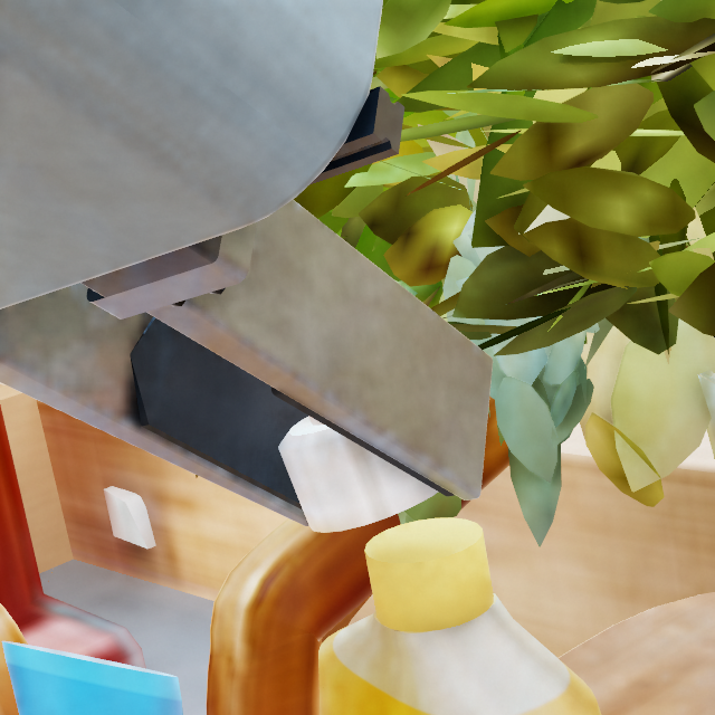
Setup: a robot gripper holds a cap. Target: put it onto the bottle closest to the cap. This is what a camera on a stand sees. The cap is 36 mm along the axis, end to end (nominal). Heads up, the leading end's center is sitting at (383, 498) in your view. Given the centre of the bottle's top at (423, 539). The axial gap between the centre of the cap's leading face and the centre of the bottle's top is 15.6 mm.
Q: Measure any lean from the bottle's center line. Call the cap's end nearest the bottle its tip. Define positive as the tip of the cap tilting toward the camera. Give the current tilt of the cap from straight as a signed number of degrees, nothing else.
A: 4

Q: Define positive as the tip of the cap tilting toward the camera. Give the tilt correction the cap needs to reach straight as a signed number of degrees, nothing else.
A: -4

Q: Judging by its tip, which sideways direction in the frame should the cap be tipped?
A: Left

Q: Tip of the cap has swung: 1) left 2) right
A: 2

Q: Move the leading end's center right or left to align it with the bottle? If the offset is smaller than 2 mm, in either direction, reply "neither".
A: Right

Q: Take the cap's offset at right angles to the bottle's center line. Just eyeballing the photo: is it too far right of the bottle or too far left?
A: It's too far left.

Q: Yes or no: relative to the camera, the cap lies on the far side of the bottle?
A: No

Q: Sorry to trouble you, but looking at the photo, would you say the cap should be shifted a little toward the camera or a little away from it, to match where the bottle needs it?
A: away

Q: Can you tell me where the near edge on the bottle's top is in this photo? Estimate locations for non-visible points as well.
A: (428, 560)

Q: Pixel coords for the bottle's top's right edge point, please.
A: (482, 529)

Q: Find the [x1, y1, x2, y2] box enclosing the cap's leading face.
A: [310, 465, 456, 532]

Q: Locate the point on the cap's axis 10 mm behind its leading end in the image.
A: (364, 451)

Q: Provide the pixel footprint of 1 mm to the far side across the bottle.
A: 1.7

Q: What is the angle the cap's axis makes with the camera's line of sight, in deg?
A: 76°

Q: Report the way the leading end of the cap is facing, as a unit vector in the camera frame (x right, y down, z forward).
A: [0.36, 0.92, 0.15]

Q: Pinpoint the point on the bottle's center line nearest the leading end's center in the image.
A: (411, 469)

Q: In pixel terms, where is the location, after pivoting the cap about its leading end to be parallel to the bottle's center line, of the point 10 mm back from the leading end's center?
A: (374, 450)

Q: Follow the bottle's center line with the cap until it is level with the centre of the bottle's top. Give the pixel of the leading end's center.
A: (396, 571)
